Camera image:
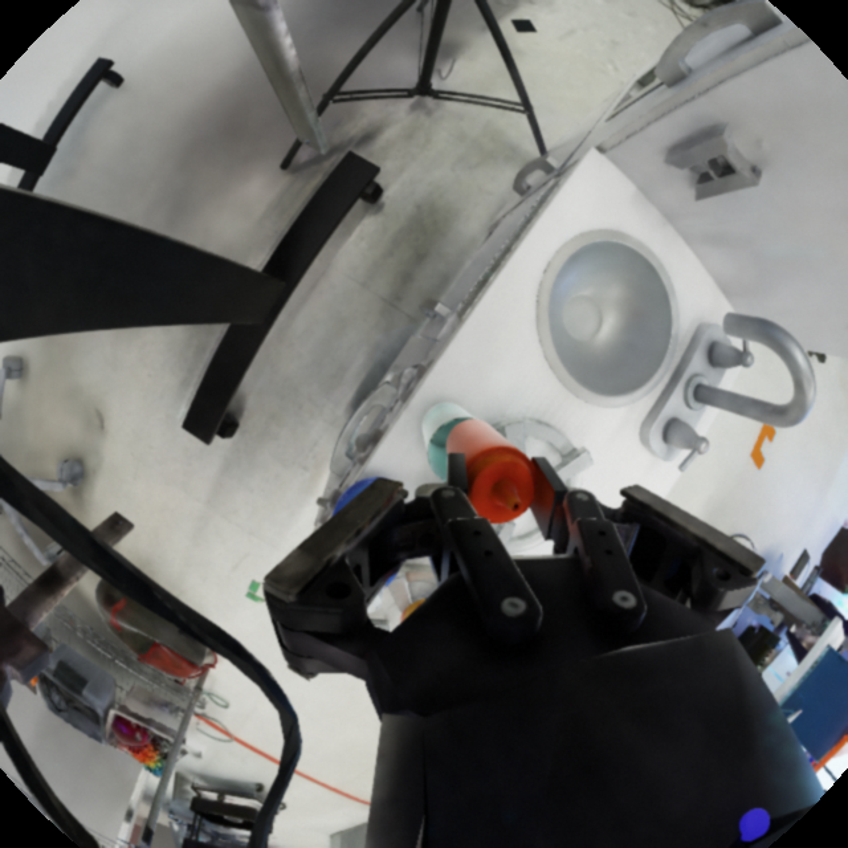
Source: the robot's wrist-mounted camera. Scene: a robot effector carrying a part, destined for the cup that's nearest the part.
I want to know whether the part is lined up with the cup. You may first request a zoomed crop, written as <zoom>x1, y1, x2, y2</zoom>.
<zoom>370, 320, 620, 570</zoom>
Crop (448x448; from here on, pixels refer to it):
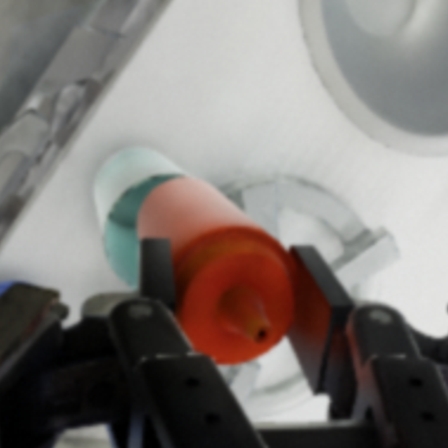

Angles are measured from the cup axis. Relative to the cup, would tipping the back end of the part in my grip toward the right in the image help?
Yes

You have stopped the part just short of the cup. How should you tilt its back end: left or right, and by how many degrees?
Right, 6°

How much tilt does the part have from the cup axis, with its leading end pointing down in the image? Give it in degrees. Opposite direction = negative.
6

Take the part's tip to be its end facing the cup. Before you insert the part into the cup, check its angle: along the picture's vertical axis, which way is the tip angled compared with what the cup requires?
Down

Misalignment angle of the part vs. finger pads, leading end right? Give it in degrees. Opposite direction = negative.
-3

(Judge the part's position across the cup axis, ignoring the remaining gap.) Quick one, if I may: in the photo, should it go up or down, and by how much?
Down, 6 mm

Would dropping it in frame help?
Yes

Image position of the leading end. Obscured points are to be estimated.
(183, 224)

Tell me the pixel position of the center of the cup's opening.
(166, 236)

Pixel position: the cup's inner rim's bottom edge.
(164, 292)

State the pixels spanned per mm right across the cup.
2.7

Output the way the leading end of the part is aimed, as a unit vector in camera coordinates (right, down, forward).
[-0.02, -0.16, 0.99]

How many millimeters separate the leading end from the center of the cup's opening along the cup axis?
4 mm

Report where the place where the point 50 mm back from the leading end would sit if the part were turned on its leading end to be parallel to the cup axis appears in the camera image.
(223, 277)

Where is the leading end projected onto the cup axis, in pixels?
(169, 240)

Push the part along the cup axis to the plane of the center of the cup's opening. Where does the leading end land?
(181, 220)

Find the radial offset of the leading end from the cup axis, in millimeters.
8 mm
